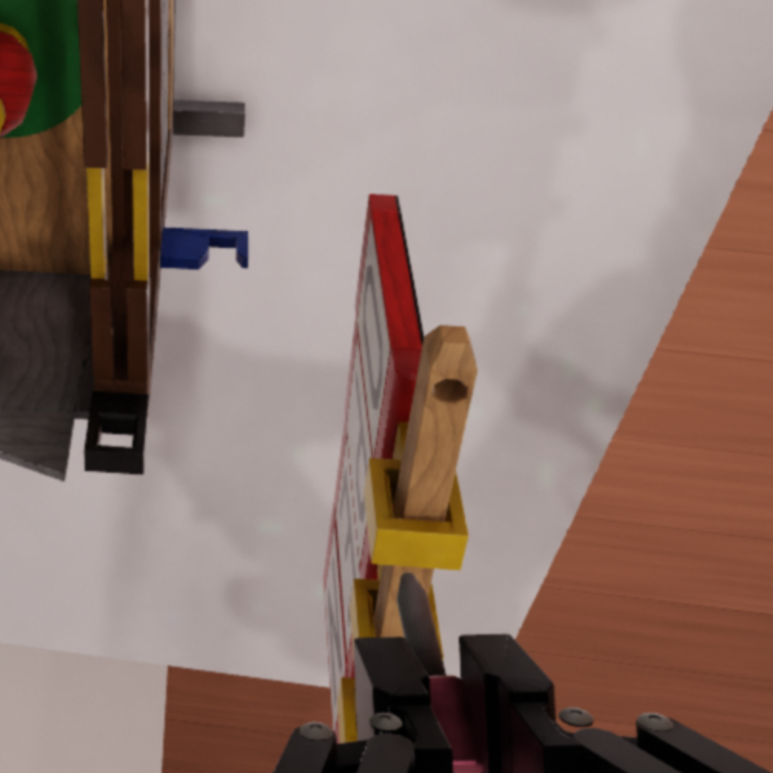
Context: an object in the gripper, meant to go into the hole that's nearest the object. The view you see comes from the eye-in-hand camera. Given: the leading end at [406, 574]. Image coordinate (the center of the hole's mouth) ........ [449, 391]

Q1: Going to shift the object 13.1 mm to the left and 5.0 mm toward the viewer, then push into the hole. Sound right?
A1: Not yet. That move goes the wrong way. Tilt the object's tail end 4 degrees to the left and 9 degrees toward the viewer, pivoting on its leading end. Shift the object 13.1 mm to the right and 5.0 mm toward the viewer. Then slide it straight in.

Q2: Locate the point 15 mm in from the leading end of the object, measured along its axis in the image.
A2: [426, 664]

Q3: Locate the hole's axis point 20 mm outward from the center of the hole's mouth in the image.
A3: [466, 476]

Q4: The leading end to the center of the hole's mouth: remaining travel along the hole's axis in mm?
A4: 35.3 mm

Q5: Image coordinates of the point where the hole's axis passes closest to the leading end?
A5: [482, 551]

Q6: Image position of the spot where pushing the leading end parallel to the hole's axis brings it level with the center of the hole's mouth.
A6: [385, 415]

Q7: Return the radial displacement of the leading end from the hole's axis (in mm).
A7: 14.0
